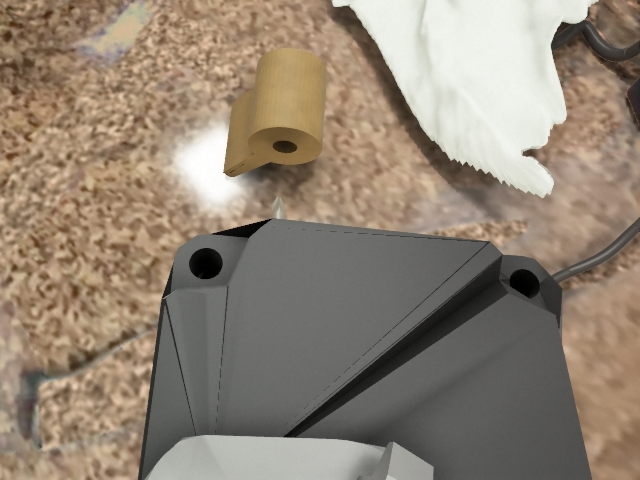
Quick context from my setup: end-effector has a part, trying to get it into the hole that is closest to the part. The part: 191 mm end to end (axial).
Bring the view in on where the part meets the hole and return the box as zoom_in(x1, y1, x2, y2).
zoom_in(230, 110, 360, 240)
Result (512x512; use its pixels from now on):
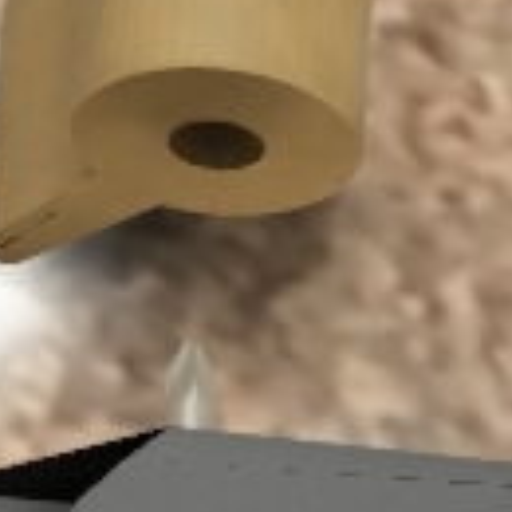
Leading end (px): (192, 341)
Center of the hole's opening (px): (216, 145)
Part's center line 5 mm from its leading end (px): (191, 379)
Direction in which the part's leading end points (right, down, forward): [-0.03, -0.79, 0.61]
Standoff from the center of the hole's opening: 25.1 mm
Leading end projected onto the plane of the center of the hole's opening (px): (212, 124)
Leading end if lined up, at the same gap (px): (196, 360)
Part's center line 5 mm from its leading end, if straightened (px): (187, 387)

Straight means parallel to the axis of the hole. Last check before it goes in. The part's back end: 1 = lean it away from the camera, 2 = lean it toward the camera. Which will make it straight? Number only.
1

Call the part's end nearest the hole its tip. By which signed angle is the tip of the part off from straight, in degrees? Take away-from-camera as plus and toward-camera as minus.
+17°

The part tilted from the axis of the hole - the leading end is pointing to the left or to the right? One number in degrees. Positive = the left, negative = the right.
3

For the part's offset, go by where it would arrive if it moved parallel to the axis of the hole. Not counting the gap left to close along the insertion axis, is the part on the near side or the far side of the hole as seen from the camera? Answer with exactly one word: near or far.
near

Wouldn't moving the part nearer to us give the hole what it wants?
No

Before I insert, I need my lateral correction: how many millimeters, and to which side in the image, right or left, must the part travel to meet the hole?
0.7 mm, right

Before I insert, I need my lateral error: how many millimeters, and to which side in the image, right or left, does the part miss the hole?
0.7 mm, left
